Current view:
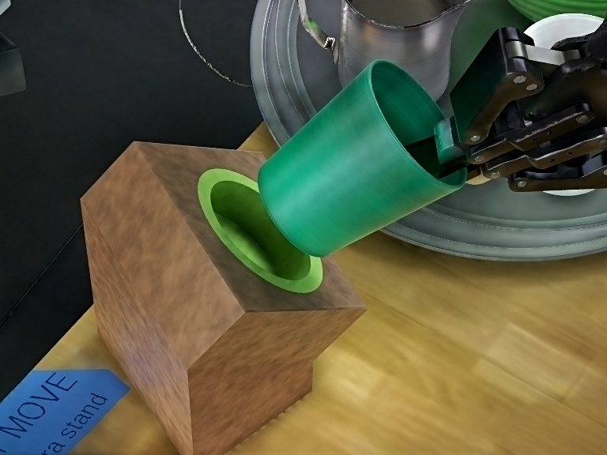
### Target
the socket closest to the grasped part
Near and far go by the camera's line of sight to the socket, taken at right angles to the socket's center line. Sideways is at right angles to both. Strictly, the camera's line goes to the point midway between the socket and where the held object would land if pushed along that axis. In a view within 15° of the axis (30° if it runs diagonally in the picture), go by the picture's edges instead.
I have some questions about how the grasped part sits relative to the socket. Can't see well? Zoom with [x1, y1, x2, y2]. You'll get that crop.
[170, 20, 540, 390]
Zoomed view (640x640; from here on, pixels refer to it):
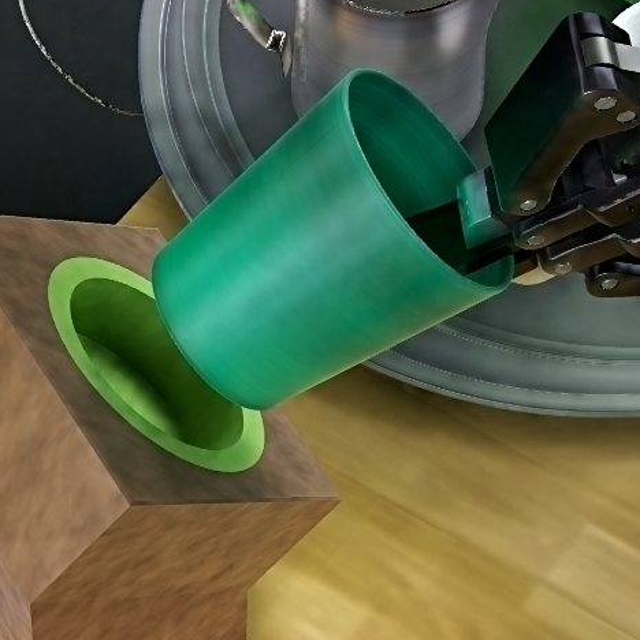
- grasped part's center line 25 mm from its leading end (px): (276, 286)
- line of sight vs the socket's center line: 64°
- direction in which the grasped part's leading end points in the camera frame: [-0.75, 0.52, 0.41]
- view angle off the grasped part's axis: 66°
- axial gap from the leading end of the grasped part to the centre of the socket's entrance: 21.2 mm
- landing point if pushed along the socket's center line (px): (166, 377)
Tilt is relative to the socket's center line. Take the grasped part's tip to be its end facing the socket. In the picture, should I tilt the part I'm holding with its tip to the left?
No
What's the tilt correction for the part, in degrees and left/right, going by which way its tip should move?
9° right
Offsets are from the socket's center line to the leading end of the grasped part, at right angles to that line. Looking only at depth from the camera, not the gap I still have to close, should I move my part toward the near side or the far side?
Toward the far side.
